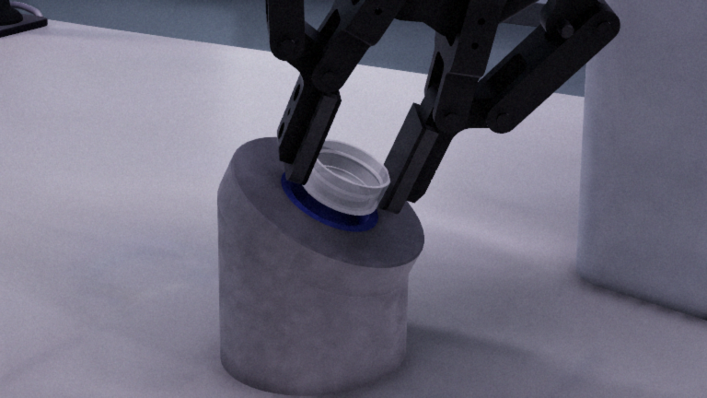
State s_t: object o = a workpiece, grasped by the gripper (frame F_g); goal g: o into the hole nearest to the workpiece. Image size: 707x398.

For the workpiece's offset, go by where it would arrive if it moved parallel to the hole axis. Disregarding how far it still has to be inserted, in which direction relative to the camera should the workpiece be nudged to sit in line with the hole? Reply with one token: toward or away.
toward
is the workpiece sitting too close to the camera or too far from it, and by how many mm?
too far from the camera, 2.6 mm
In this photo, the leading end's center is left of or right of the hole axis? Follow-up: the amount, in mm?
Right, 1.5 mm
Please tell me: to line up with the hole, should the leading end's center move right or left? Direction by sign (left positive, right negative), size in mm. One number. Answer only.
+1.5
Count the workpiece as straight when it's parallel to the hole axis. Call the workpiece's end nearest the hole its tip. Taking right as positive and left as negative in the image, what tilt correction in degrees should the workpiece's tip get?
-2°
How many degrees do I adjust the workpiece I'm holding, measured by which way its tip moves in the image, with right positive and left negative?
-2°
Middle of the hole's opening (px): (330, 198)
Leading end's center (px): (337, 191)
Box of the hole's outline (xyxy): [290, 171, 369, 225]
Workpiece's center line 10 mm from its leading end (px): (348, 169)
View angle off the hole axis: 62 degrees
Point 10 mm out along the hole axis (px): (341, 176)
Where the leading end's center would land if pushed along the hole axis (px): (335, 197)
